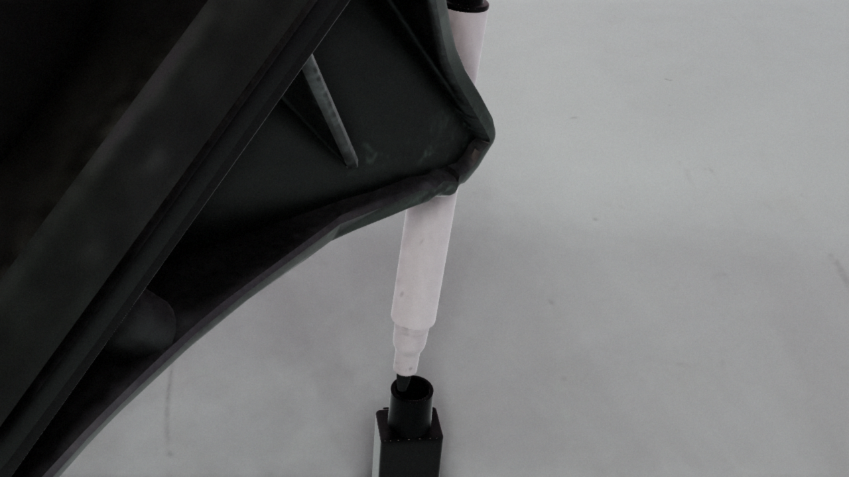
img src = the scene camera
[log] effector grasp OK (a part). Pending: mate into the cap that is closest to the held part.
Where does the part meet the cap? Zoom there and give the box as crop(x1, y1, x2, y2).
crop(280, 250, 460, 430)
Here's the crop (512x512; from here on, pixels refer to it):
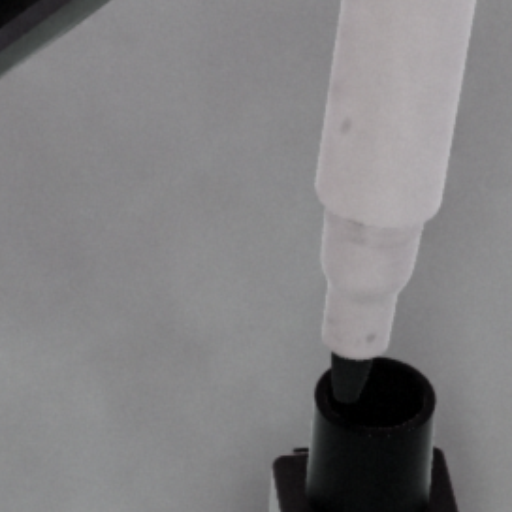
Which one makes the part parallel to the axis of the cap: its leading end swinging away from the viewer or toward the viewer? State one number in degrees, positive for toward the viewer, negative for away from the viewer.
-4
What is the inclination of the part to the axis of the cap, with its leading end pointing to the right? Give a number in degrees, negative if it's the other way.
-4
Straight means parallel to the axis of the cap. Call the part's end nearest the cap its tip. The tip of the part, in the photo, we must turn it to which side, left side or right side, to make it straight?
right
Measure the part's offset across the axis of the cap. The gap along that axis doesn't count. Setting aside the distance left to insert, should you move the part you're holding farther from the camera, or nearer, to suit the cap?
Farther
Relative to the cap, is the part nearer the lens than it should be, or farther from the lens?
Nearer
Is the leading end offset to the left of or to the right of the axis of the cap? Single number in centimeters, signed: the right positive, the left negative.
-0.22
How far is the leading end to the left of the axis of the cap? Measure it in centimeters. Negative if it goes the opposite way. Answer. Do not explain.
+0.22
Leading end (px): (345, 398)
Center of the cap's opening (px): (375, 394)
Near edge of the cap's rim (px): (373, 427)
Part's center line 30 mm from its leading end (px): (400, 52)
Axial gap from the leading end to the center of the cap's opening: 0.12 cm
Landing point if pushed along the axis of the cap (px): (344, 410)
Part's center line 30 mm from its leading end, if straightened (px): (369, 66)
